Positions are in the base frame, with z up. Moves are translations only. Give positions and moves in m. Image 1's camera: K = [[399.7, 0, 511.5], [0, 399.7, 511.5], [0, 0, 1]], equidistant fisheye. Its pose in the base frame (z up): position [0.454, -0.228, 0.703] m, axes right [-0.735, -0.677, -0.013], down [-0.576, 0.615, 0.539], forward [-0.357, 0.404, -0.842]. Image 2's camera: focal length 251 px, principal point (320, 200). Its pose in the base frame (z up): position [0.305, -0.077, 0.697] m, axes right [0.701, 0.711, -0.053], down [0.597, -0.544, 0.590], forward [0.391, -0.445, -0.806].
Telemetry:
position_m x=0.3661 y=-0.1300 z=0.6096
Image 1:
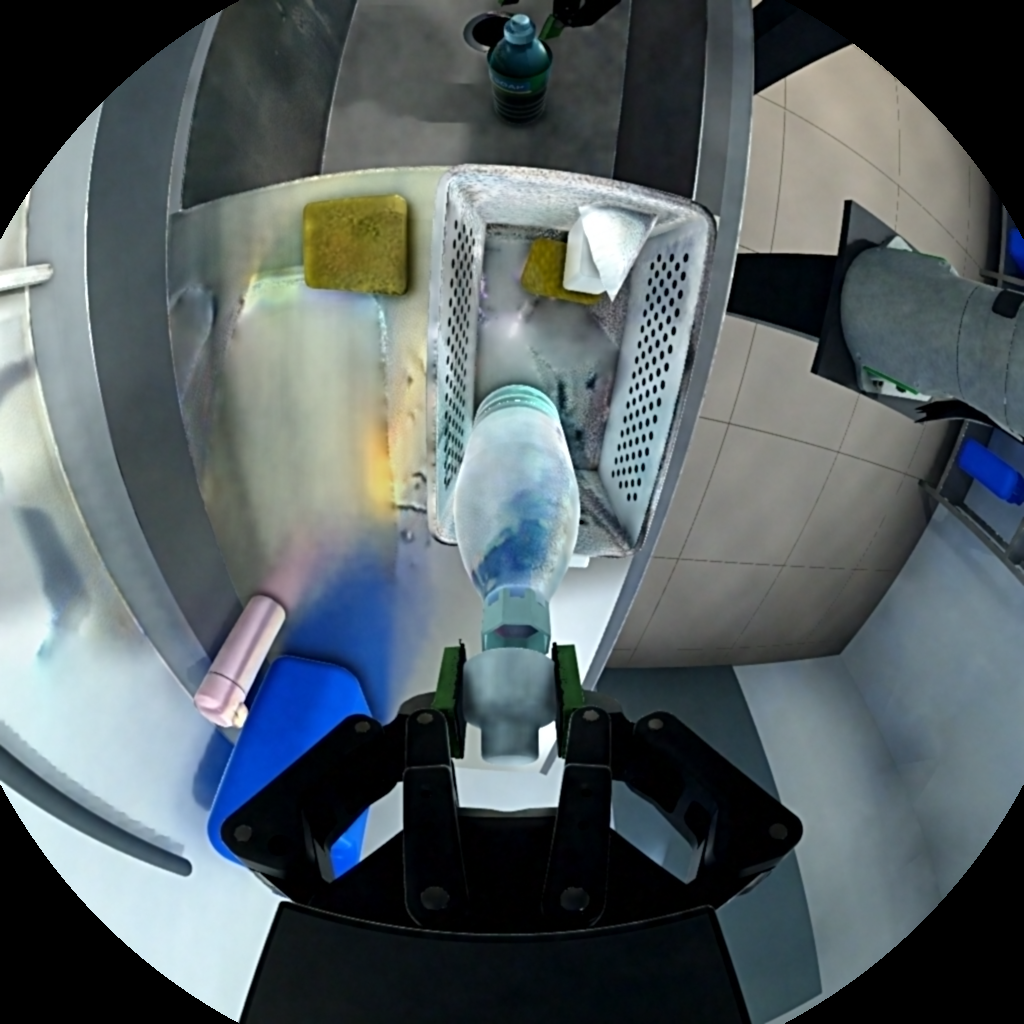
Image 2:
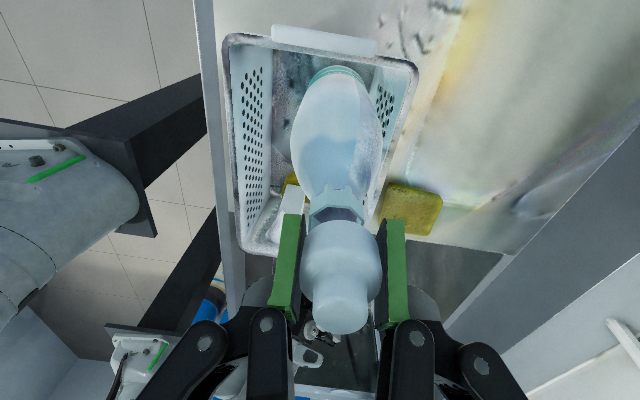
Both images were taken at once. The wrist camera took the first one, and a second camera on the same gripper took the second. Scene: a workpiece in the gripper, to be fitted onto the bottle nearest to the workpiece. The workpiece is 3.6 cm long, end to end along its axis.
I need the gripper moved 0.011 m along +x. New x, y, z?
x=0.3771 y=-0.1300 z=0.6096
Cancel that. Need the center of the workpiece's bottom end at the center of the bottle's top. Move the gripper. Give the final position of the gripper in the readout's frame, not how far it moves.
x=0.3631 y=-0.1299 z=0.5963
